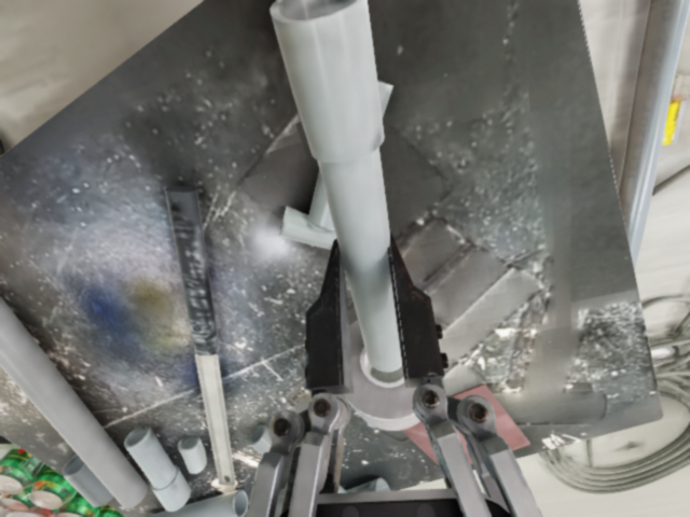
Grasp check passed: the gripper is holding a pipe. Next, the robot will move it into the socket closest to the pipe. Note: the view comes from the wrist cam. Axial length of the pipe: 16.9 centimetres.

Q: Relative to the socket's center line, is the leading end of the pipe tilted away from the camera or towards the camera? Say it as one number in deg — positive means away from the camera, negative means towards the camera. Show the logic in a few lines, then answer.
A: Leading end at (385, 356)
50 mm back along its center line: (374, 300)
If it were straight, that would be at (379, 324)
The difference has a component of 26.4 px away from the camera
At about 2.01 px/mm, that's 26.4 / 2.01 = 13.1 mm
Its back end leans asin(13.1 / 50) = 15° that way, so its leading end points towards the camera
So: -15
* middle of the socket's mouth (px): (386, 360)
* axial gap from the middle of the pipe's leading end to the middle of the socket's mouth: 11.7 mm
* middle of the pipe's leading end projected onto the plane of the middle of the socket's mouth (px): (387, 362)
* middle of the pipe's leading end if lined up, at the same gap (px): (385, 355)
